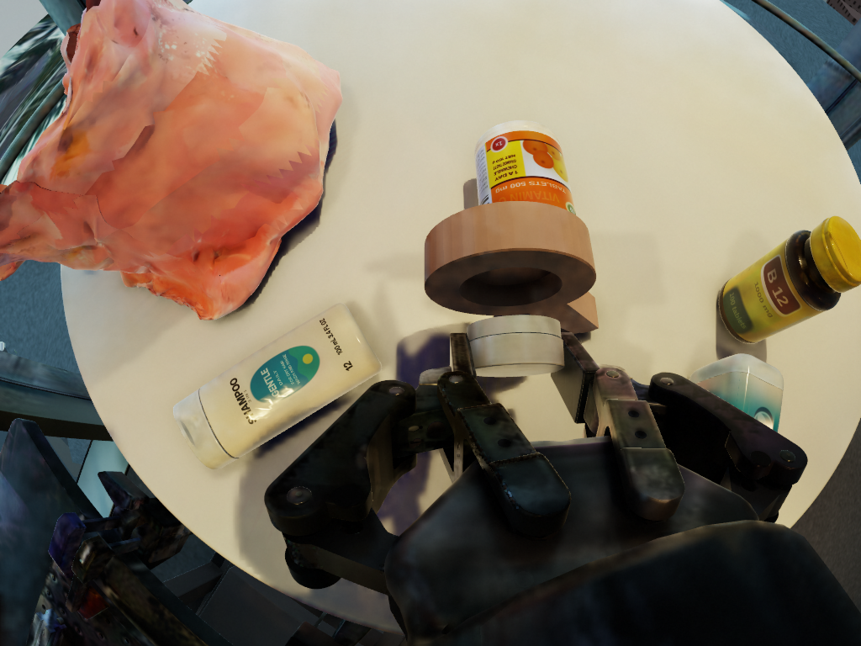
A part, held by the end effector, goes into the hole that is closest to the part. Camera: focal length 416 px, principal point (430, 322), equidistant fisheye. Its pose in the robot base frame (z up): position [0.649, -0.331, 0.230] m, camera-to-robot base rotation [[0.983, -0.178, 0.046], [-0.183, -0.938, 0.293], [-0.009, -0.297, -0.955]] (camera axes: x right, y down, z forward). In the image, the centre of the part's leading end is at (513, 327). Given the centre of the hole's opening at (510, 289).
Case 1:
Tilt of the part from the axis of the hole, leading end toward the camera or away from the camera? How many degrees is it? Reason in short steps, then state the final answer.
Leading end at (513, 327)
10 mm back along its center line: (514, 351)
If it were straight, that would be at (514, 351)
The difference has a component of 0.3 px away from the camera
At about 0.56 px/mm, that's 0.3 / 0.56 = 0.5 mm
Its rear end leans asin(0.5 / 10) = 3° that way, so its leading end points toward the camera
Final answer: 3° toward

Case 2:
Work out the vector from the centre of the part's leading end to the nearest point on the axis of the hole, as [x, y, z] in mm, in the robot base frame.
[0.1, 0.0, 0.1]

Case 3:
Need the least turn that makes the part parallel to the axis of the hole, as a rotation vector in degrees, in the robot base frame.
[-3, 1, 0]

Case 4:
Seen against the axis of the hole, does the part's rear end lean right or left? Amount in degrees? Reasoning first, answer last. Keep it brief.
Leading end at (513, 327)
10 mm back along its center line: (514, 351)
If it were straight, that would be at (514, 351)
The difference has a component of 0.3 px left
At about 2.51 px/mm, that's 0.3 / 2.51 = 0.1 mm
Its rear end leans asin(0.1 / 10) = 1° that way, so its leading end points right
Final answer: 1° left

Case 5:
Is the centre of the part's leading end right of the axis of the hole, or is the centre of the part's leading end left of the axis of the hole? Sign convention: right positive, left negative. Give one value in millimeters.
-0.1

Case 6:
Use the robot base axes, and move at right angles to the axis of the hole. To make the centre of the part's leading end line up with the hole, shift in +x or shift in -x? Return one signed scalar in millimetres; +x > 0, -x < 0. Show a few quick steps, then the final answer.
Move right ≈ 0.1 mm, along [0.96, -0.17, 0.20]
Move away from the camera ≈ -0.1 mm, along [0.20, -0.04, -0.98]
x: 0.1 × 0.96 + -0.1 × 0.2 = 0.1 mm
Final answer: 0.1
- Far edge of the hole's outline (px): (512, 306)
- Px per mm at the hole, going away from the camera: 0.9
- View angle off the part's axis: 77°
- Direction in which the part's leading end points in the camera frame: [-0.01, -0.97, 0.24]
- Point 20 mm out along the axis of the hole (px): (514, 335)
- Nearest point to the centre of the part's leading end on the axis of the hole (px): (513, 327)
